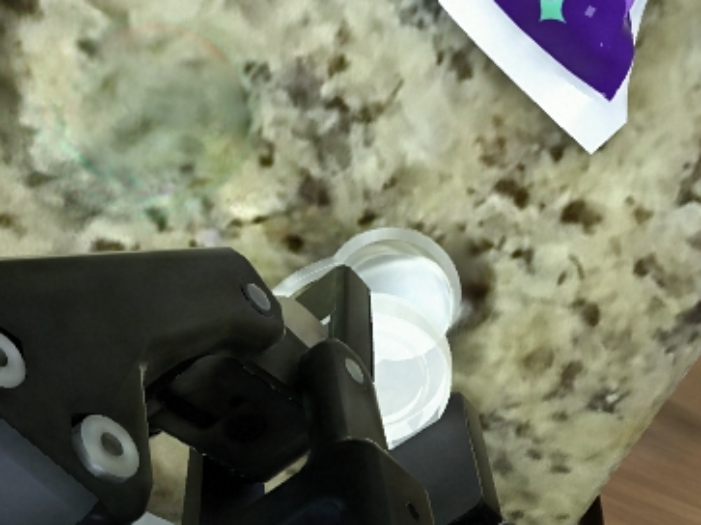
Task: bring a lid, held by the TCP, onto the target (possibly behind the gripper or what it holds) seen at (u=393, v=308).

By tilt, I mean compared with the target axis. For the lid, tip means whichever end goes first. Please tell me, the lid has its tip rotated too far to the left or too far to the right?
Too far to the right.
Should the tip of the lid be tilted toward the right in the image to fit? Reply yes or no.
no
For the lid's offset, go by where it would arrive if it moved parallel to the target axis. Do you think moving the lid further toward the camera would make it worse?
No
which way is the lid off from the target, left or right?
left
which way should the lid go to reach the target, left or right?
right
